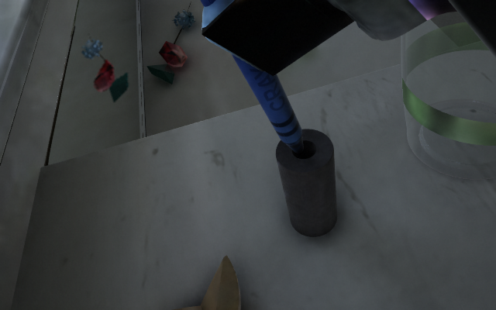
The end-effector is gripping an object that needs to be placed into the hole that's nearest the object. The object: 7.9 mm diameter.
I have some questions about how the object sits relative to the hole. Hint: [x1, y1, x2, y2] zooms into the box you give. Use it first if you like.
[240, 70, 370, 200]
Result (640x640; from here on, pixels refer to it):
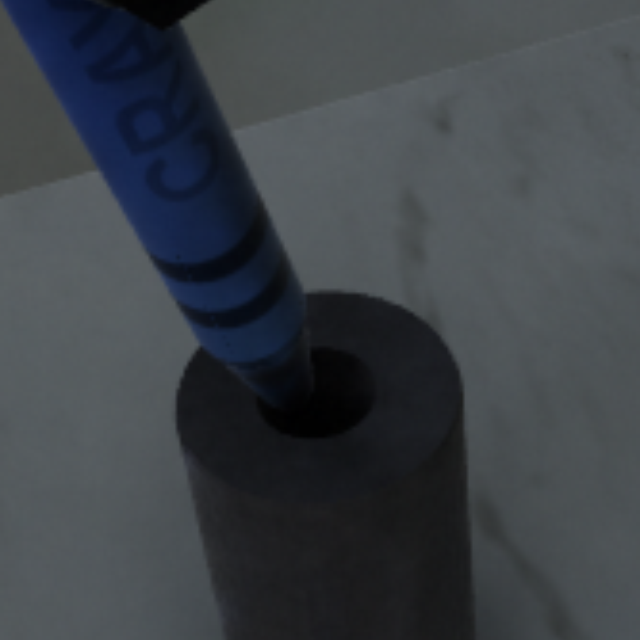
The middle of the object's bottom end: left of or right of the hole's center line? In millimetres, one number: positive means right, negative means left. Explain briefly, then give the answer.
Leading end at [291, 392], hole at [315, 392]
Gap along the axis ≈ 3.4 mm
Pushed straight in, it lands at [295, 422]
Its miss has a component of 24.4 px left
Scale that way ≈ 13.61 px/mm
Offset = 24.4 / 13.61 = 1.8 mm
Final answer: -1.8
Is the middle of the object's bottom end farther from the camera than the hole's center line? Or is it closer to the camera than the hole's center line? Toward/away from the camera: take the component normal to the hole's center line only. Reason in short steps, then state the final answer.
Leading end at [291, 392], hole at [315, 392]
Gap along the axis ≈ 3.4 mm
Pushed straight in, it lands at [295, 422]
Its miss has a component of 26.6 px closer to the camera
Scale that way ≈ 10.15 px/mm
Offset = 26.6 / 10.15 = 2.6 mm
Final answer: Closer
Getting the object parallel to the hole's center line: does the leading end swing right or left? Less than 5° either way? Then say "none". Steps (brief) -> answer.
Leading end at [291, 392]
30 mm back along its center line: [175, 169]
If it were straight, that would be at [242, 73]
The difference has a component of 78.1 px left
At about 16.66 px/mm, that's 78.1 / 16.66 = 4.7 mm
Its rear end leans asin(4.7 / 30) = 9° that way, so its leading end points right
Final answer: Left
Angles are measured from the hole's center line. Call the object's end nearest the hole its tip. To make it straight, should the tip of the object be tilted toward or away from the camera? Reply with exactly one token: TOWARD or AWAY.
TOWARD
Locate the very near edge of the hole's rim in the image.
[322, 438]
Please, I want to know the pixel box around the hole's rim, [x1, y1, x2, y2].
[255, 348, 377, 438]
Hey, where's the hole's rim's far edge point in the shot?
[309, 348]
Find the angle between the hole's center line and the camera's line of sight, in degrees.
41°
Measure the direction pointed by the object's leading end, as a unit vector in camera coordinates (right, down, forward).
[0.34, 0.43, 0.84]
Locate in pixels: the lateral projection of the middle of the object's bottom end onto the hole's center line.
[311, 362]
